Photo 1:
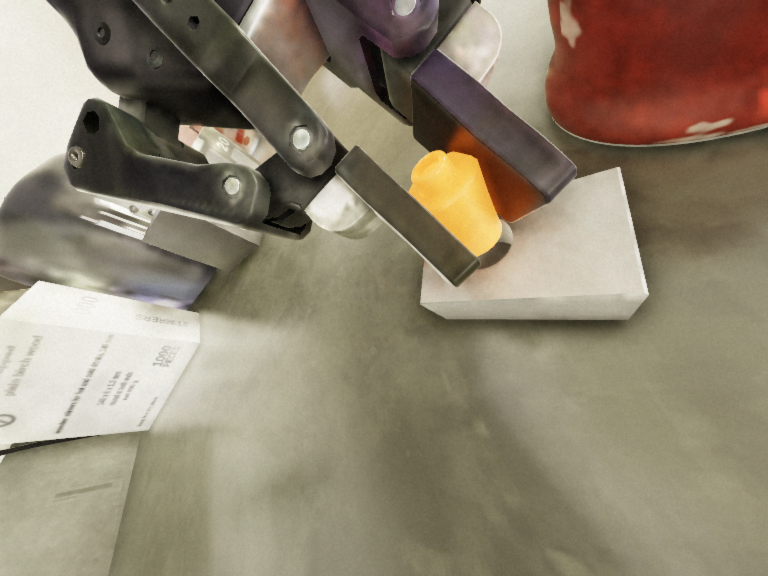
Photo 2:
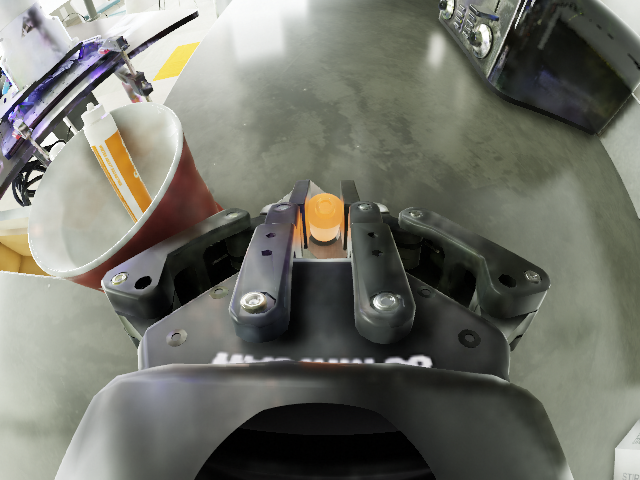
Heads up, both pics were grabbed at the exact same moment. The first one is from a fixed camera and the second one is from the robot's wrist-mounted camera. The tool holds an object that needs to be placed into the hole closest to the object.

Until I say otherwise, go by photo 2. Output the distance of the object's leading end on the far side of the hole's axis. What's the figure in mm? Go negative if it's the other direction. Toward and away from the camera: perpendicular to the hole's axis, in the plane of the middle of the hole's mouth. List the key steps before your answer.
Photo 2: lower end at (324, 227), hole at (323, 231)
Photo 1: lower end at (474, 235), hole at (479, 242)
Let g be the gap along the axis, d the offset away from photo 2's camera, and s the offset to the right in photo 2
s ≈ 0.2 mm
In photo 2 it looks 1.9 mm out along the axis: 0.44 g + 0.9 d = 1.9
In photo 1 it looks 2.8 mm out along the axis: 0.55 g - 0.8 d - 0.22 s = 2.8
Solving: g = 4.8 mm, d = -0.2 mm
=> -0.2
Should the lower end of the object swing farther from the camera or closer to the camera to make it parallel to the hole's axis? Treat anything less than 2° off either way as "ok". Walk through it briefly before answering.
If it were straight, the object would be seen about 27° from end-on
It's seen about 21° from end-on
Its top leans 27 - 21 = 6° closer to the camera, so its lower end points farther from the camera
=> closer
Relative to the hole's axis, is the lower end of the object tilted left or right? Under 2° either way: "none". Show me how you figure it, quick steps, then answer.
Lower end at (324, 227)
20 mm back along its center line: (325, 212)
If it were straight, that would be at (325, 209)
The difference has a component of 0.3 px left
At about 2.08 px/mm, that's 0.3 / 2.08 = 0.1 mm
Its top leans asin(0.1 / 20) = 0° that way
=> none
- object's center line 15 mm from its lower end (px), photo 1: (452, 204)
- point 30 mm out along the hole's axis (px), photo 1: (440, 179)
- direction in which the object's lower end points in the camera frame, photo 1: [0.64, 0.39, 0.66]
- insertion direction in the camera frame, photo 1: [0.61, 0.32, 0.73]
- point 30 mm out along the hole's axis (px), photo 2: (325, 202)
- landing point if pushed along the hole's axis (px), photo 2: (323, 231)
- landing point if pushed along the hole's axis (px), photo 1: (478, 242)
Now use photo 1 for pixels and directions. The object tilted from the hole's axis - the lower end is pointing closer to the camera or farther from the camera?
closer
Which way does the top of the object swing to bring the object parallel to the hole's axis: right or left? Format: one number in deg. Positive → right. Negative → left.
1
